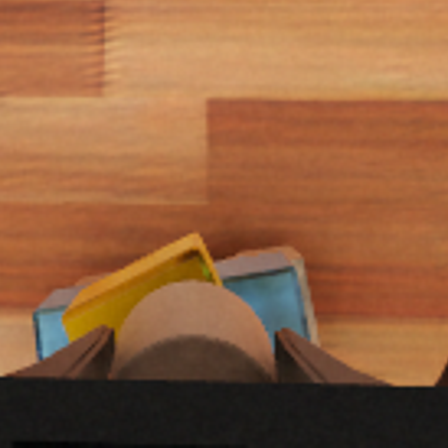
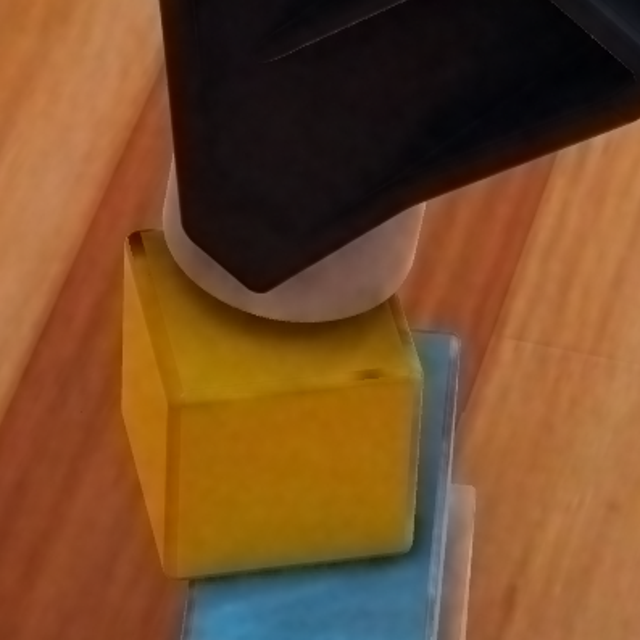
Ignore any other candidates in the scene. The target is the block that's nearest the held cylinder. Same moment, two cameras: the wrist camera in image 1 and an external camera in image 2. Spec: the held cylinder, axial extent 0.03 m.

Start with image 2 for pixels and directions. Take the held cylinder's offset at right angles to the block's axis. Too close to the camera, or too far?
Too far.

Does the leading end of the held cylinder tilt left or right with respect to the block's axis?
left

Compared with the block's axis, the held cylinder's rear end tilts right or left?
right

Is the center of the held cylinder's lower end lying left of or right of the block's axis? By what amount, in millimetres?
right, 1 mm

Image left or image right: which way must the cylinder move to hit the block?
Image left
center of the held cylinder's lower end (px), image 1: (193, 365)
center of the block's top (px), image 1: (161, 358)
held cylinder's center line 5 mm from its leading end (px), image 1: (193, 375)
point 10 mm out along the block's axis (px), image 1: (159, 371)
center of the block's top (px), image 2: (272, 298)
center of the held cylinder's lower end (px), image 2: (287, 238)
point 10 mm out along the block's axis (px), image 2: (275, 231)
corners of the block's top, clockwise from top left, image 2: (123, 226), (371, 200), (426, 371), (170, 400)
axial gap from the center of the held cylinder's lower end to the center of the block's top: 4 mm
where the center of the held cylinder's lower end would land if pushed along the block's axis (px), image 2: (286, 265)
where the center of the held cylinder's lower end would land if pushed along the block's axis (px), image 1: (193, 359)
